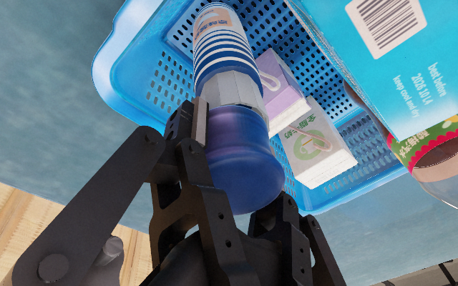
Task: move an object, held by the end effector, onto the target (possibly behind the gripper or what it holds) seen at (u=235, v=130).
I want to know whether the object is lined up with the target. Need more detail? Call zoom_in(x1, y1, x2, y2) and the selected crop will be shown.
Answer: zoom_in(150, 80, 290, 220)
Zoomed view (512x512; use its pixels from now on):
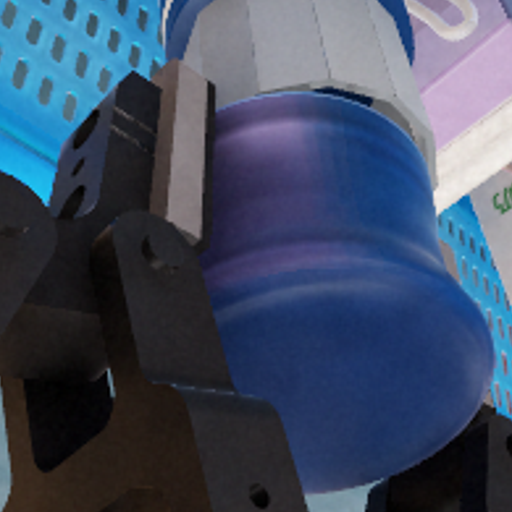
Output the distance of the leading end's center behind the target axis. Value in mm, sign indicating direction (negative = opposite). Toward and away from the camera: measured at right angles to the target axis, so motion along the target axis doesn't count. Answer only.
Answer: 3.1
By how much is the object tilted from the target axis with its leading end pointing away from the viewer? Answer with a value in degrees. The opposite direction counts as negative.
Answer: 1
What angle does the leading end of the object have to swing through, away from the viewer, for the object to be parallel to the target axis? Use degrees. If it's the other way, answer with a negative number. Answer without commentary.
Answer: -1
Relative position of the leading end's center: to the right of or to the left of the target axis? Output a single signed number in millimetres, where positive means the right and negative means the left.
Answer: -4.9
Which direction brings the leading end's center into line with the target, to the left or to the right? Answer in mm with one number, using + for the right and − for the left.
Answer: 4.9
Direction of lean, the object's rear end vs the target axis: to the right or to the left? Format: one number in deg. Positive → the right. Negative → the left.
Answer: -1
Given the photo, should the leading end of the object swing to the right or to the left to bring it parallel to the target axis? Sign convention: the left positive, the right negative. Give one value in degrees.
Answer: 1
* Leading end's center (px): [286, 212]
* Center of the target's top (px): [313, 184]
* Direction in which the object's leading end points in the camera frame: [-0.09, -0.68, 0.73]
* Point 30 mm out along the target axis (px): [339, 327]
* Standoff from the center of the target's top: 2.1 mm
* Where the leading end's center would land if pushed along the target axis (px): [285, 204]
